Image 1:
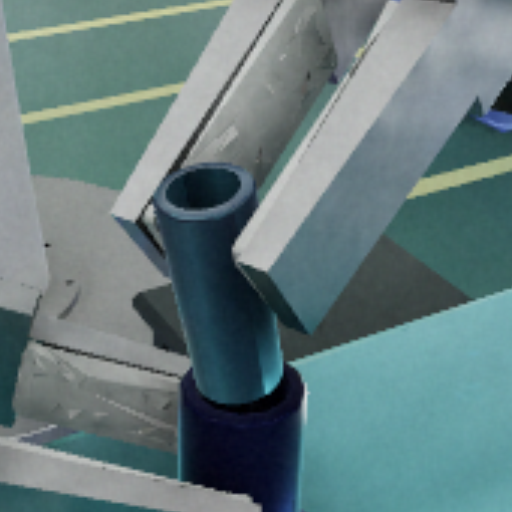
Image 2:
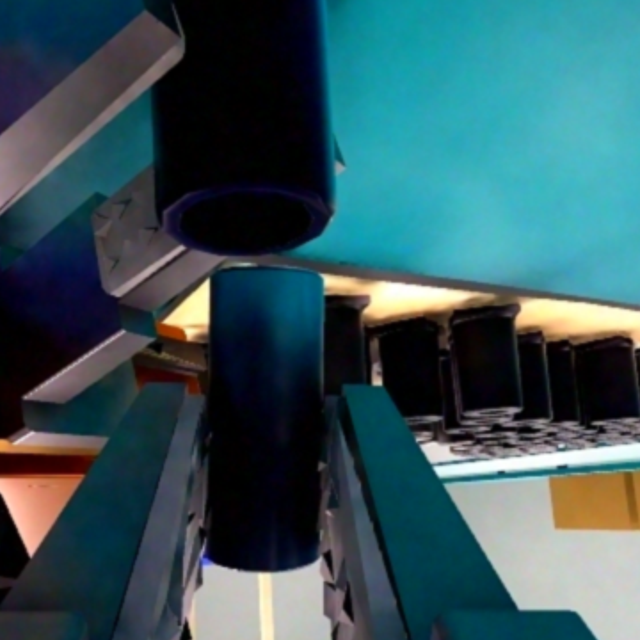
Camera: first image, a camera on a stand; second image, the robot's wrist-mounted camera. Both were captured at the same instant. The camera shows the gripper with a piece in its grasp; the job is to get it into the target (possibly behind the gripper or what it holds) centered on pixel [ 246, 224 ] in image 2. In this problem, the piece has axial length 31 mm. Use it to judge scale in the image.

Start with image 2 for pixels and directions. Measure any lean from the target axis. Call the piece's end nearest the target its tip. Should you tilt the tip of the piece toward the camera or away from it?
away
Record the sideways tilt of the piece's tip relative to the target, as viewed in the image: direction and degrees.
Right, 3°
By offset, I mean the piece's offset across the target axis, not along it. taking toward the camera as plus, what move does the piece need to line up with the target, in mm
+3.3 mm
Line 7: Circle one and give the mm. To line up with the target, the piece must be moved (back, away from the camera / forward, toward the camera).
Forward, toward the camera, 3.3 mm
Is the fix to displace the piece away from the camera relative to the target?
No
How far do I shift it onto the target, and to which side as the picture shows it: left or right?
2.0 mm to the left
